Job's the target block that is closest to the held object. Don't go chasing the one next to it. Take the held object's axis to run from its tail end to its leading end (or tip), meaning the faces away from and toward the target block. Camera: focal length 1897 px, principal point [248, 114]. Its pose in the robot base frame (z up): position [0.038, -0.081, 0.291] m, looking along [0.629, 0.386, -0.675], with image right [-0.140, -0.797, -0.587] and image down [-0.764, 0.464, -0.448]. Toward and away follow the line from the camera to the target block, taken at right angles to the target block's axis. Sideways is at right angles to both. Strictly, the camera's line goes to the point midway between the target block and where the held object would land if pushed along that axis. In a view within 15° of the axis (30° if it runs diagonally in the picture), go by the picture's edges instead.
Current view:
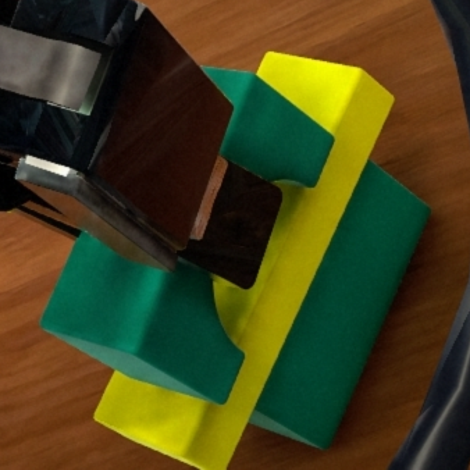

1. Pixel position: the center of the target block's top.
[225, 242]
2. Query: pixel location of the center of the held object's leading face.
[234, 259]
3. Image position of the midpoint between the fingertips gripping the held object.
[201, 227]
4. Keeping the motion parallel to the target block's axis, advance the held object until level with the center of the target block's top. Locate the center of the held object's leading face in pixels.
[245, 266]
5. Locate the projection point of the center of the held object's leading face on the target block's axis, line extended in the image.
[214, 234]
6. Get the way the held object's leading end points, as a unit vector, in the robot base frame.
[0.00, 0.00, -1.00]
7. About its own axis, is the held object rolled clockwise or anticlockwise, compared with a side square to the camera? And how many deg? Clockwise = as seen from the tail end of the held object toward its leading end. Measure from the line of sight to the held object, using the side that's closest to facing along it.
Anticlockwise, 15.2 degrees
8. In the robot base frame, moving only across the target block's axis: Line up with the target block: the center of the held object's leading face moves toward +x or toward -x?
+x
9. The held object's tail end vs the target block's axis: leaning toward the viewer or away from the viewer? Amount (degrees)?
Away, 0.2 degrees
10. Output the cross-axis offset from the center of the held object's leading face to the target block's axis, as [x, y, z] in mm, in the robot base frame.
[8.3, 3.8, 0.0]
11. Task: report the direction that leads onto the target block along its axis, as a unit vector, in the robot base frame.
[0.00, 0.00, -1.00]
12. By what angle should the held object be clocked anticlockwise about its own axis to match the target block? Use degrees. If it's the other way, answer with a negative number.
-3.1
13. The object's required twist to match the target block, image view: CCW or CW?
CW
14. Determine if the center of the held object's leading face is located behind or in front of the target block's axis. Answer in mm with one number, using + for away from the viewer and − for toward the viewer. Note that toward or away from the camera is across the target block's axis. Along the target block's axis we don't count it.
-8.9
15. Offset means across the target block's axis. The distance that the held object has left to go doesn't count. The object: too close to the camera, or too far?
Too close
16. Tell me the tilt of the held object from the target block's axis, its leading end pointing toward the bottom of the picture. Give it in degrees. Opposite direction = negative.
0.0
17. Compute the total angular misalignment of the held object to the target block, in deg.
0.2 degrees
